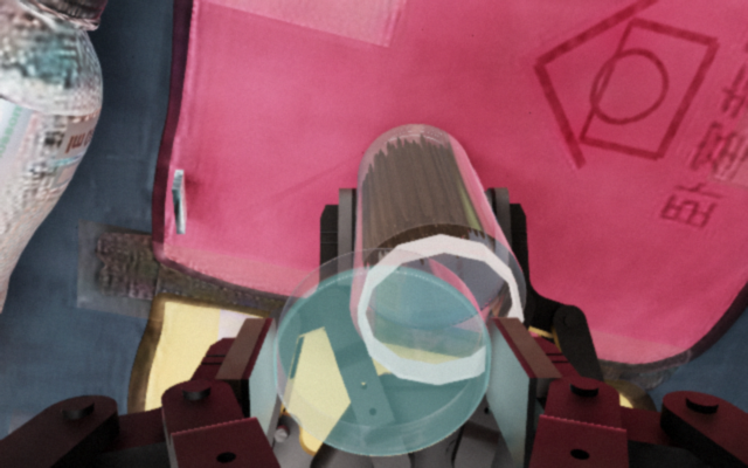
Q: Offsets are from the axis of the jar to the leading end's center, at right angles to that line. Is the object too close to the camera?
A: Yes.
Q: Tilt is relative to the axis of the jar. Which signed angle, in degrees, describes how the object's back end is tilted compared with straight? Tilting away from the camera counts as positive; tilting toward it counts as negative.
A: -5.7°
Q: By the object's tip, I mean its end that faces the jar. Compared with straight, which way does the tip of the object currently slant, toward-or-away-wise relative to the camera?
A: Away from the camera
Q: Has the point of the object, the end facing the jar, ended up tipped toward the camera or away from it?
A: Away from it
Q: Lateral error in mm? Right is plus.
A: -17.2 mm
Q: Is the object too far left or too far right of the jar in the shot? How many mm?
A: Left, 17.2 mm
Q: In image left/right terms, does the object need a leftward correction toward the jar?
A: No
